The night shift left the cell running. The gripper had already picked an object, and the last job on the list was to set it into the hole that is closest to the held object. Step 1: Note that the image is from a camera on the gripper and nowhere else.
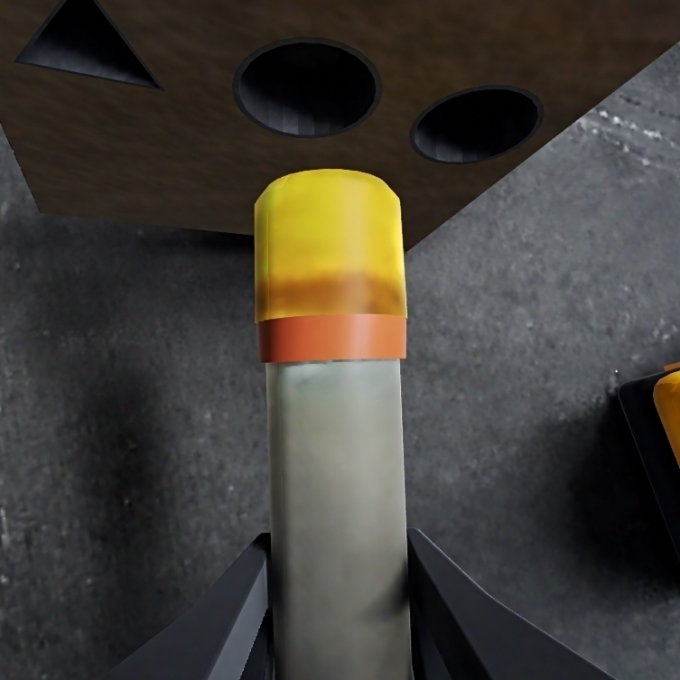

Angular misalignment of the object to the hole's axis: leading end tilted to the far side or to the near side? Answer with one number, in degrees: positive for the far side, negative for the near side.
-8

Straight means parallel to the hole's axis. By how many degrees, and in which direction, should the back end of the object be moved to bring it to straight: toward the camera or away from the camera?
8°, toward the camera

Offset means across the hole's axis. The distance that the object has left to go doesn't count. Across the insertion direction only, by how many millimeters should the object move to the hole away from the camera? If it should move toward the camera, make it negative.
+6.5 mm

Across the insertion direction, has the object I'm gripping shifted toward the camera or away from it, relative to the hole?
It has shifted toward the camera.

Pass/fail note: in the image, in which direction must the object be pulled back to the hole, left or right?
Left

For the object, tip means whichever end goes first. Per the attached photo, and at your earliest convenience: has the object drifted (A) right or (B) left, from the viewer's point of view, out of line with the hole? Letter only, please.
A

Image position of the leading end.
[327, 192]

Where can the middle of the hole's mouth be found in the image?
[308, 94]

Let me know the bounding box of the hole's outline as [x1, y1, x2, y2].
[238, 42, 376, 135]

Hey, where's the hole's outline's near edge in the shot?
[305, 42]

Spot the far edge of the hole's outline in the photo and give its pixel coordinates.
[310, 135]

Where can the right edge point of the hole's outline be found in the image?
[375, 93]

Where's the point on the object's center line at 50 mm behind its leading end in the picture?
[335, 449]

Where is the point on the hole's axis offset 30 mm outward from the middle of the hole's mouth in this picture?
[312, 224]

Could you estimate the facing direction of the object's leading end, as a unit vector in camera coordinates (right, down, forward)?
[-0.04, -1.00, 0.04]

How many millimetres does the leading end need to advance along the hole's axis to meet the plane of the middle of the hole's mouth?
26.5 mm

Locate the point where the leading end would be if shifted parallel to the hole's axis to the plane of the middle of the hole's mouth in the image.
[322, 73]
